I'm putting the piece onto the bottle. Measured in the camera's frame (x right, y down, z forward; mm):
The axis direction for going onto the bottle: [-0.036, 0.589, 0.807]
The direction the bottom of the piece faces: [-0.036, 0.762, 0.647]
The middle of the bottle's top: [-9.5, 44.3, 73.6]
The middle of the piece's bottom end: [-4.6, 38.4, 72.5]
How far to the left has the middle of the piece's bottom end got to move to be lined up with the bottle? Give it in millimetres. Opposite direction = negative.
4.7
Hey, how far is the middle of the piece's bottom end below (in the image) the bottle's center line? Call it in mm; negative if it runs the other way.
-4.1
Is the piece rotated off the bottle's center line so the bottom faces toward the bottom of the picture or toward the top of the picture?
down
